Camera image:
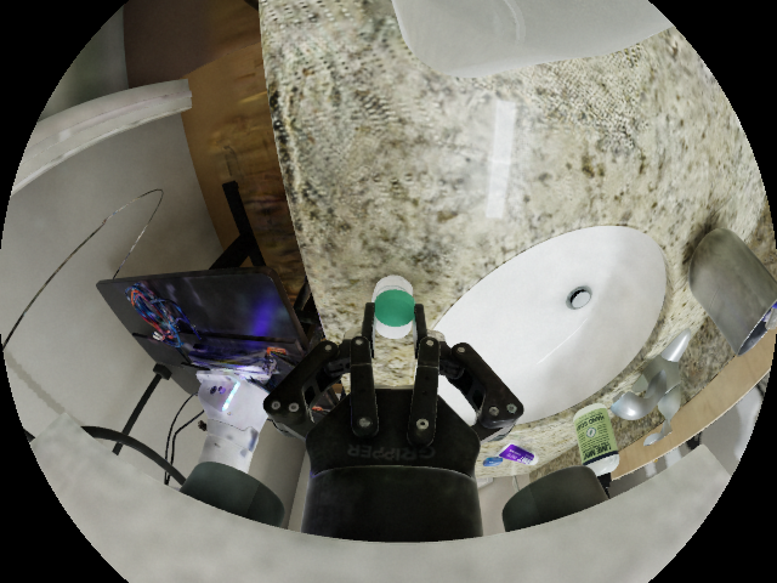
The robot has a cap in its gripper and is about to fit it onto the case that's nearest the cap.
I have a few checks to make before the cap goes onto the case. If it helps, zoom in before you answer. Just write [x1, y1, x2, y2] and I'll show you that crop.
[330, 240, 460, 370]
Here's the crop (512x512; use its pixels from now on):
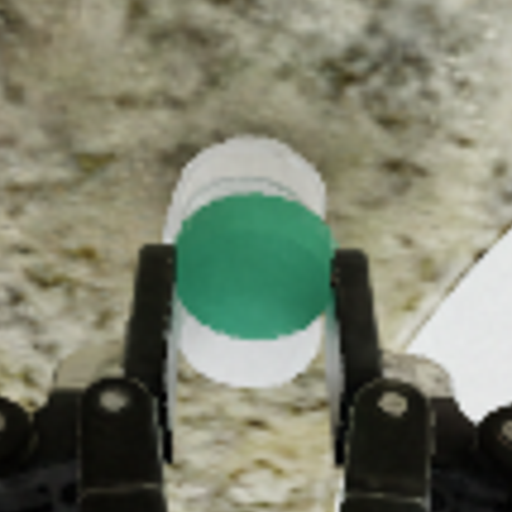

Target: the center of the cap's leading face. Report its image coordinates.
[256, 255]

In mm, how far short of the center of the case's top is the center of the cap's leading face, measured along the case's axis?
6.4 mm

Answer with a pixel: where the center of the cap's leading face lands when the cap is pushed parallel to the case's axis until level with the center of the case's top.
[258, 233]

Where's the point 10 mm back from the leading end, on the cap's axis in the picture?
[252, 292]

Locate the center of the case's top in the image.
[248, 228]

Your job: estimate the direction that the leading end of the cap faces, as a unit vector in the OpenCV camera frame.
[0.08, -0.64, 0.76]

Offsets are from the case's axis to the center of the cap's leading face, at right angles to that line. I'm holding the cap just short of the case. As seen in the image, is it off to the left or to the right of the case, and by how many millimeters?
To the right, 2.1 mm

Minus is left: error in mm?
2.1 mm

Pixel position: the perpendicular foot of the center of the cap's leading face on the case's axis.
[245, 251]
